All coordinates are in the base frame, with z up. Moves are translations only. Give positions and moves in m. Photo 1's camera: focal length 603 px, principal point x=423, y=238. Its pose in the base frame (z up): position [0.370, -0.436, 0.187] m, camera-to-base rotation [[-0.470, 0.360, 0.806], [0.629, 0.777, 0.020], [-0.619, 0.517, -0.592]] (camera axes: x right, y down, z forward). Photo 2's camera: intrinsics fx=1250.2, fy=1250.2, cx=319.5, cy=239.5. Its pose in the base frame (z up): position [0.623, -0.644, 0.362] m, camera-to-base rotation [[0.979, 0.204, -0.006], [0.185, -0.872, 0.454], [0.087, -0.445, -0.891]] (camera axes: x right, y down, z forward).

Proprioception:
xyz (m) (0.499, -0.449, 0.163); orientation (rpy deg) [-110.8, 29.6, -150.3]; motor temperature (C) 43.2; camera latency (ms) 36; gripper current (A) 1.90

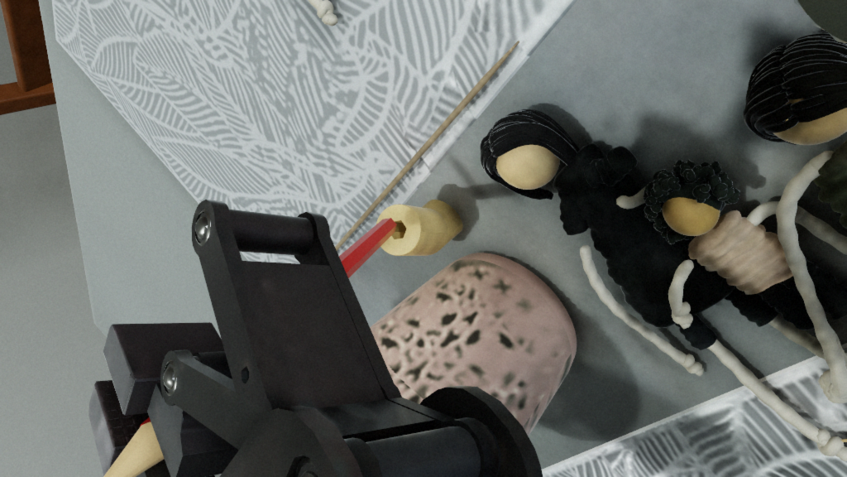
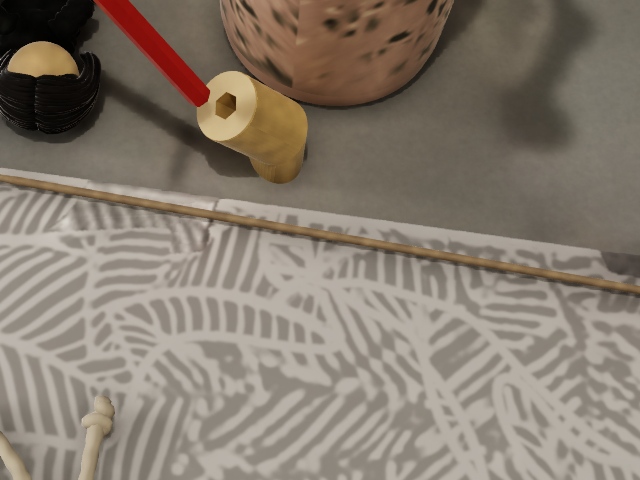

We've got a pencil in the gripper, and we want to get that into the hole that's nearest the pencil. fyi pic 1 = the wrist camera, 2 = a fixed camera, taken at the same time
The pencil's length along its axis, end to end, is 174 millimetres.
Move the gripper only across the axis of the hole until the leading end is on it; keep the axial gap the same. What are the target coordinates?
(0.500, -0.448, 0.164)
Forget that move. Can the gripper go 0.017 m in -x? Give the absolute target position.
(0.482, -0.449, 0.163)
